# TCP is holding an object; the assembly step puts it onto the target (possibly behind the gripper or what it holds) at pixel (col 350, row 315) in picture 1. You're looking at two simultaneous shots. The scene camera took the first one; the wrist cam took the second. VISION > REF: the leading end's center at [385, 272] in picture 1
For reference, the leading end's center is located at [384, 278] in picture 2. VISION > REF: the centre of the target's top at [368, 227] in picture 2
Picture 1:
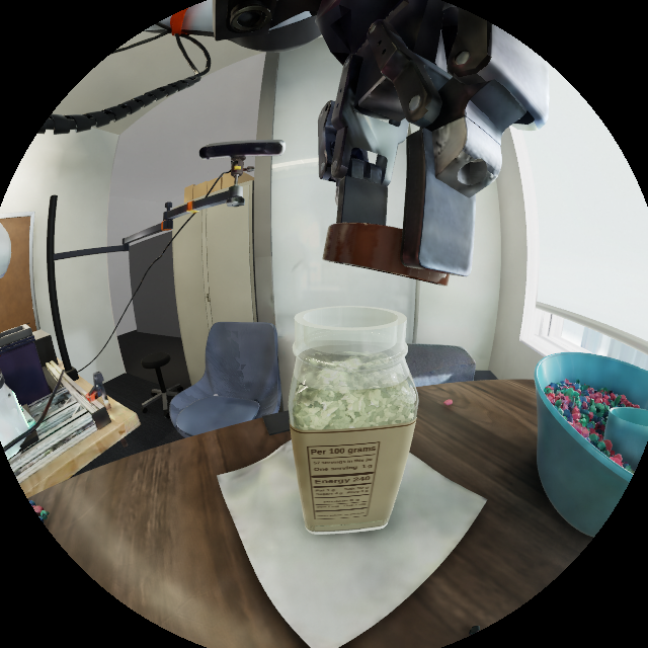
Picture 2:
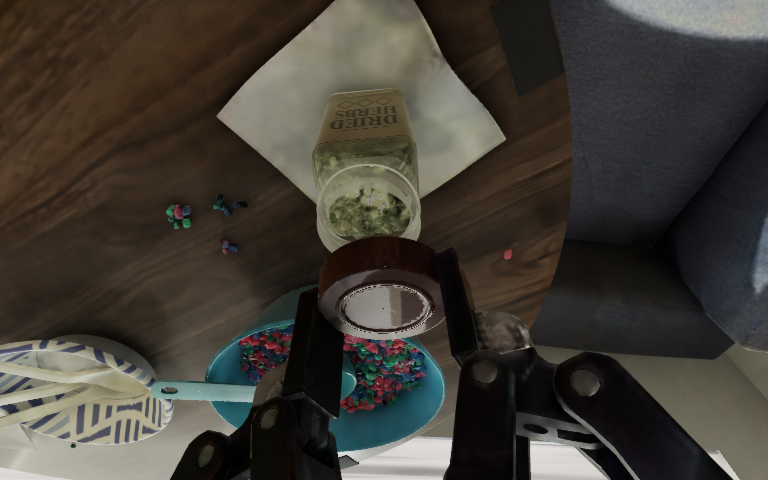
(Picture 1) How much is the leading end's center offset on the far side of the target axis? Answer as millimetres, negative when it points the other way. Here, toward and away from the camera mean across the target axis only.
+6.5
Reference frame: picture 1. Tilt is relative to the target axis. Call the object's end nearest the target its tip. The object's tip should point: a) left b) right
b
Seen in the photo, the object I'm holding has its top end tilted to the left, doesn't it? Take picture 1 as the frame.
No
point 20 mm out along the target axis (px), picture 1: [350, 255]
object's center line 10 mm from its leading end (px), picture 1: [390, 244]
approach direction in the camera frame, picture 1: [0.02, 0.97, 0.24]
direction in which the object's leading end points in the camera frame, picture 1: [-0.16, 0.95, 0.25]
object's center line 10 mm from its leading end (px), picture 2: [384, 303]
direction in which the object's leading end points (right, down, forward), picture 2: [-0.03, -0.74, 0.68]
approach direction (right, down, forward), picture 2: [-0.03, -0.60, 0.80]
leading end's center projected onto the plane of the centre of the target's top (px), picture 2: [383, 253]
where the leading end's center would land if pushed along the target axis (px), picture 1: [384, 312]
